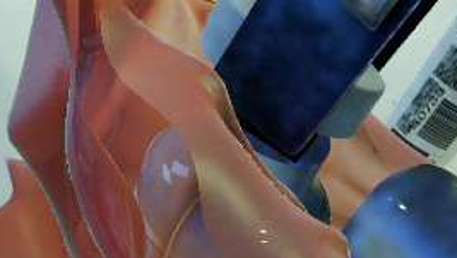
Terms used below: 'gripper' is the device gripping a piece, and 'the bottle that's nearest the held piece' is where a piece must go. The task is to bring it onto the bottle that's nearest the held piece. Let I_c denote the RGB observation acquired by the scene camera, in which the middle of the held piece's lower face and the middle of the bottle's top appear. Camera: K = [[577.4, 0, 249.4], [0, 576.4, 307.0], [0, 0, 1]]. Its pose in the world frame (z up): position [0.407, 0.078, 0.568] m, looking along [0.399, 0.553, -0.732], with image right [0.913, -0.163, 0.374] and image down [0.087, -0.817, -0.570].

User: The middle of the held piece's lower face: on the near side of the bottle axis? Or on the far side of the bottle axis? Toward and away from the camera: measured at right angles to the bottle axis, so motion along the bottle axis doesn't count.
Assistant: Near side

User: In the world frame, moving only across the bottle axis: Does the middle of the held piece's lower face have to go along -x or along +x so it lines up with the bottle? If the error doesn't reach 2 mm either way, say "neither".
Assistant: +x

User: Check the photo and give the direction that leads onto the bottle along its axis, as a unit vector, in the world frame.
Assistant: [0.00, 0.00, -1.00]

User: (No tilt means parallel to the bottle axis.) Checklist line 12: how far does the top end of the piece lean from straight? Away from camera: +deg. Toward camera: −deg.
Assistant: 11.4°

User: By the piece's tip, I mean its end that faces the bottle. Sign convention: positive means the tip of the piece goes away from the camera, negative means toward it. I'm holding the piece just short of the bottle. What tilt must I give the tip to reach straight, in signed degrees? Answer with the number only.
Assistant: 11.4

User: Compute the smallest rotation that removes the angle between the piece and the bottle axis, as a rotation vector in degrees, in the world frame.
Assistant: [9, -8, 0]

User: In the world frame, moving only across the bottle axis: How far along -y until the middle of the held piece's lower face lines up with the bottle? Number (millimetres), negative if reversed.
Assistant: -7.6

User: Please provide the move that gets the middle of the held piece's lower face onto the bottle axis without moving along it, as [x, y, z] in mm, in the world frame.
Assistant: [7.0, 7.6, 0.0]

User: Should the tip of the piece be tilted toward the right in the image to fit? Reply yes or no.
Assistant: yes
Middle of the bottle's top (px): (275, 122)
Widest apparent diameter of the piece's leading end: 183 px
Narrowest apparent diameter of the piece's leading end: 52 px
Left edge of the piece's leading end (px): (202, 33)
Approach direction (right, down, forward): [-0.37, 0.57, 0.73]
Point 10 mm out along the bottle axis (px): (292, 88)
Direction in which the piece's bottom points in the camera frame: [-0.47, 0.67, 0.58]
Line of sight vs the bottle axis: 59.6 degrees
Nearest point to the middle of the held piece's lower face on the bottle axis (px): (302, 70)
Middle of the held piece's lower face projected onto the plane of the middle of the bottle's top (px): (255, 136)
